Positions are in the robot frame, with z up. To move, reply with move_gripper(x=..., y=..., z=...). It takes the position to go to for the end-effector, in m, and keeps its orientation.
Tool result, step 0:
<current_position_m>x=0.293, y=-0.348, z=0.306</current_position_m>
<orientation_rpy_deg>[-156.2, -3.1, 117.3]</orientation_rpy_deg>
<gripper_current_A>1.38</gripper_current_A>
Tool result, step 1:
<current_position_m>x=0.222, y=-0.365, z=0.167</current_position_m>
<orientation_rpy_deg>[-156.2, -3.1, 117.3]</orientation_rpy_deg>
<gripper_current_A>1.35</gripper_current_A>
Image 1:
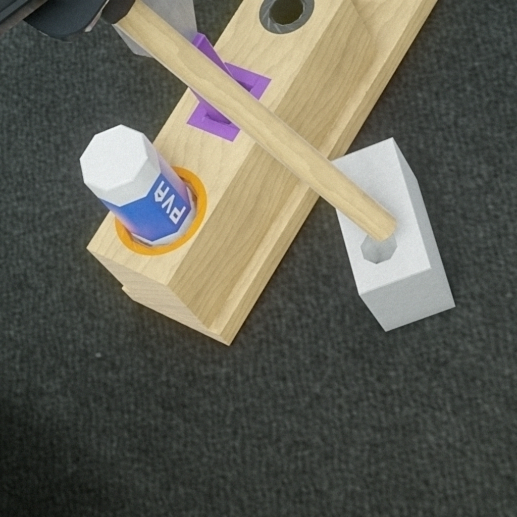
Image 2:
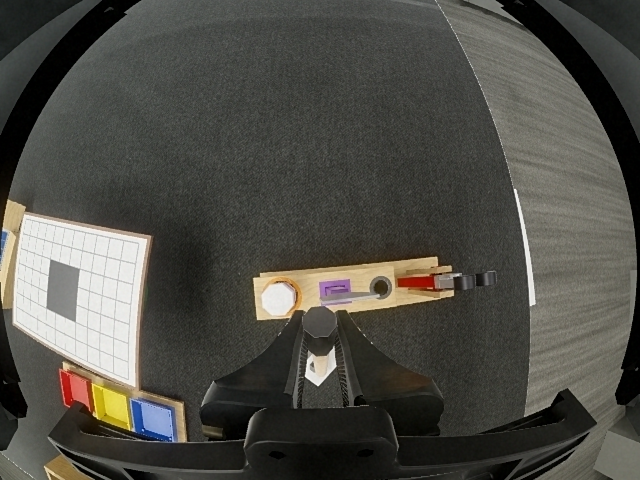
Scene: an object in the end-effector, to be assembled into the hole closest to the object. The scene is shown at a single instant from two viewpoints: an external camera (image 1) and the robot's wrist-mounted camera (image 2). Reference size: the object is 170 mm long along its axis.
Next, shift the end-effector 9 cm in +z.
move_gripper(x=0.222, y=-0.365, z=0.257)
